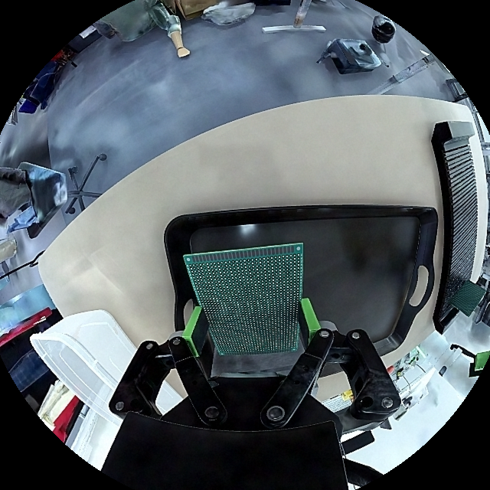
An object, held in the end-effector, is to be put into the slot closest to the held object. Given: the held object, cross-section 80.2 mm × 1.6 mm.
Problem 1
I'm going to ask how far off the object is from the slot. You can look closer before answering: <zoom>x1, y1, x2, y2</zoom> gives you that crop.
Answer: <zoom>160, 160, 390, 390</zoom>
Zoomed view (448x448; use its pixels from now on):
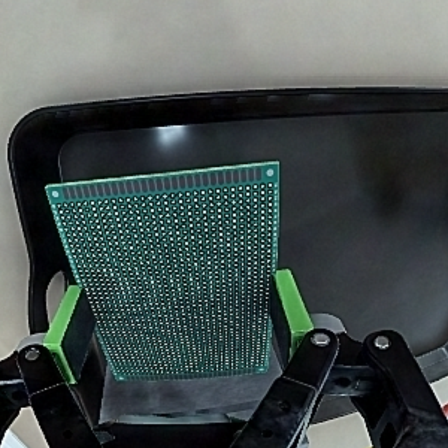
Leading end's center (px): (191, 378)
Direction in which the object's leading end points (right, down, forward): [0.13, 0.91, 0.40]
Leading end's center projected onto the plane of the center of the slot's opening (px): (196, 414)
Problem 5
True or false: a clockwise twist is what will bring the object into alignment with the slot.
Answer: False
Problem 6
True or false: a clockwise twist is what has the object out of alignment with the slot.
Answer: True
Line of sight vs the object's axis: 32 deg
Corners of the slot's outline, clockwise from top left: (125, 416), (265, 398), (267, 405), (124, 423)
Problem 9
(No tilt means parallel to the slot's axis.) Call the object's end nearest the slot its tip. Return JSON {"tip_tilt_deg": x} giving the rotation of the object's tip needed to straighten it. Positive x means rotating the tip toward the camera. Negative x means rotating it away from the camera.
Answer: {"tip_tilt_deg": 8}
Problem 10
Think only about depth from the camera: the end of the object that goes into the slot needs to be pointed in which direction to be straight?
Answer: Toward the camera
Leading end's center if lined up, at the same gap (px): (190, 378)
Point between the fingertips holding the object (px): (180, 286)
